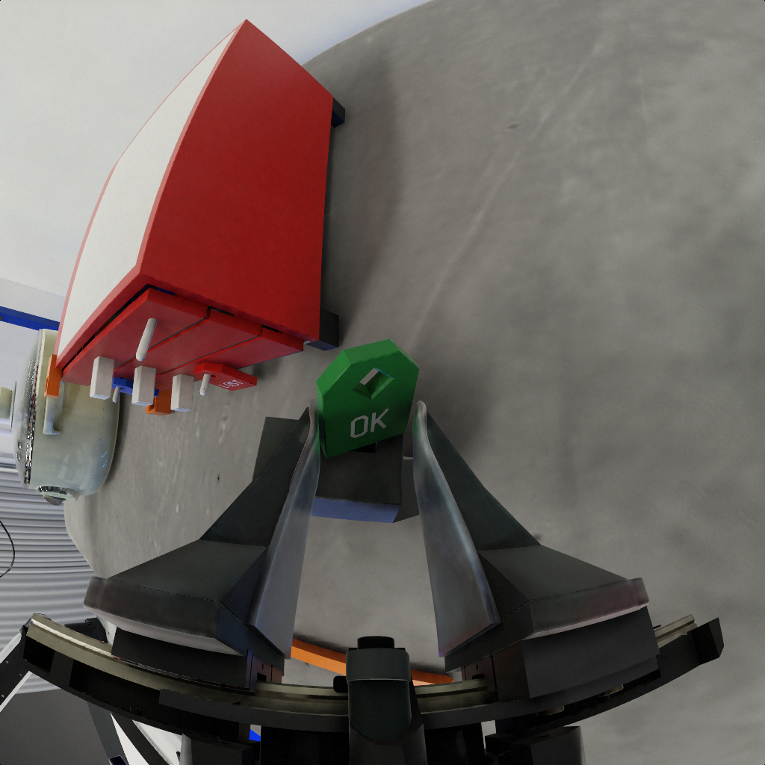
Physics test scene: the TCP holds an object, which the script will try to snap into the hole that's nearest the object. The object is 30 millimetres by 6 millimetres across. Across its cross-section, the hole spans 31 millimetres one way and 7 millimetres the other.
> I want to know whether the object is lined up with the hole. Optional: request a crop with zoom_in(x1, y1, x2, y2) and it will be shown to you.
zoom_in(210, 280, 480, 550)
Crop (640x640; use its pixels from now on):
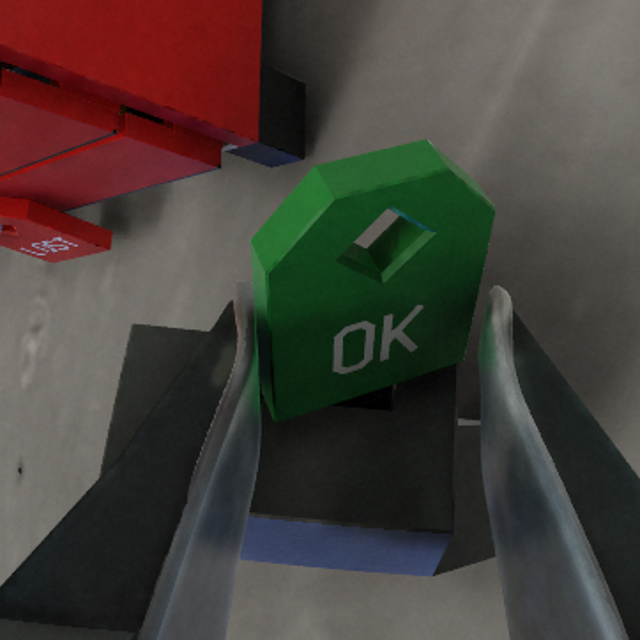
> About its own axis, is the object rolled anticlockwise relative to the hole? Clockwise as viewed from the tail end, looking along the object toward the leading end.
Yes
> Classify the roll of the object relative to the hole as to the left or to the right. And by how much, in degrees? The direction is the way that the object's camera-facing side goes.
28° right
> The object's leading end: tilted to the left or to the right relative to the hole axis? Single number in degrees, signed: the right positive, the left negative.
-1
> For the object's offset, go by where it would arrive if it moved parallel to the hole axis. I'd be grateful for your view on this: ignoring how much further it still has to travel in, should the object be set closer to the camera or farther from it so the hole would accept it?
farther
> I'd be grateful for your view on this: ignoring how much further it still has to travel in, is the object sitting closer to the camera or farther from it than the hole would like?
closer
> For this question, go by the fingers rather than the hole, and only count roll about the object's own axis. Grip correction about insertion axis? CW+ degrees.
+24°
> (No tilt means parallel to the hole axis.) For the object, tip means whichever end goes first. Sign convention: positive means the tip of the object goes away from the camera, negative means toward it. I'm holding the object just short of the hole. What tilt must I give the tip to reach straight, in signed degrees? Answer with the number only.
11
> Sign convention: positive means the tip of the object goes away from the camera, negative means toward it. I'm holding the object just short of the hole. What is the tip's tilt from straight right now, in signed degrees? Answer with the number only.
-11
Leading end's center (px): [364, 376]
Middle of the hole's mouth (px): [292, 380]
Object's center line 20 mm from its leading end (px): [372, 285]
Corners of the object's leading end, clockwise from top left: [260, 391], [447, 332], [465, 361], [274, 424]
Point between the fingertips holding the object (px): [369, 326]
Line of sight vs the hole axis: 24°
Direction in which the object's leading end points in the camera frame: [-0.08, 0.70, 0.71]
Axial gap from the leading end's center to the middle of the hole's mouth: 5.3 mm
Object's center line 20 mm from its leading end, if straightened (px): [370, 310]
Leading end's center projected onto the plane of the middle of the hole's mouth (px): [363, 391]
